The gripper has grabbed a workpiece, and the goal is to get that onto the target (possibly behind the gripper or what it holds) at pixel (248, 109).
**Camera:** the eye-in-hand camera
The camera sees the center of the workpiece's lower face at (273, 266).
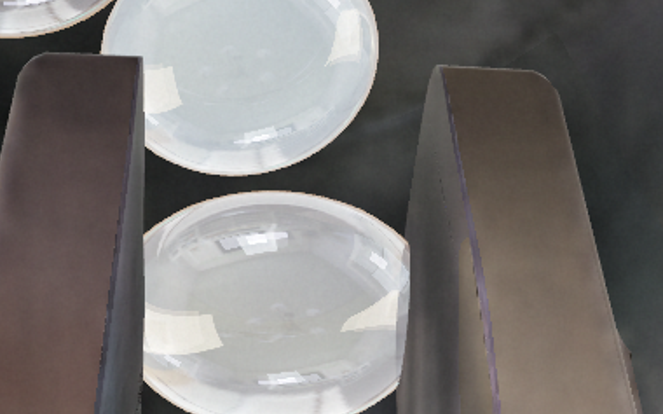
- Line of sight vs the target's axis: 41°
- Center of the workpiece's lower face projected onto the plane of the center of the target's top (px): (249, 111)
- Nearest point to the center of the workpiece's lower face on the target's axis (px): (272, 264)
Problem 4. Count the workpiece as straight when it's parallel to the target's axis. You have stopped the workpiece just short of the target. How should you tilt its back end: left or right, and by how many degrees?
Right, 8°
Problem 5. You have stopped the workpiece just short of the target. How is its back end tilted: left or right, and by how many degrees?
Left, 8°
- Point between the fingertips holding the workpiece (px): (280, 211)
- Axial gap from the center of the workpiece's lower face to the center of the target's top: 14.5 mm
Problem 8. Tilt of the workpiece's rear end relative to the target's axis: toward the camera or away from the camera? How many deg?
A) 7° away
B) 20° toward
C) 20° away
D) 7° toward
A
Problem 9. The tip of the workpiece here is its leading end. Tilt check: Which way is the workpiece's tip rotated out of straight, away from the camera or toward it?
The tip is rotated 7° toward the camera.
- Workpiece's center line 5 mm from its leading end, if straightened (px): (282, 326)
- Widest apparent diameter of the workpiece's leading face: 296 px
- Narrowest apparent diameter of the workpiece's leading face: 174 px
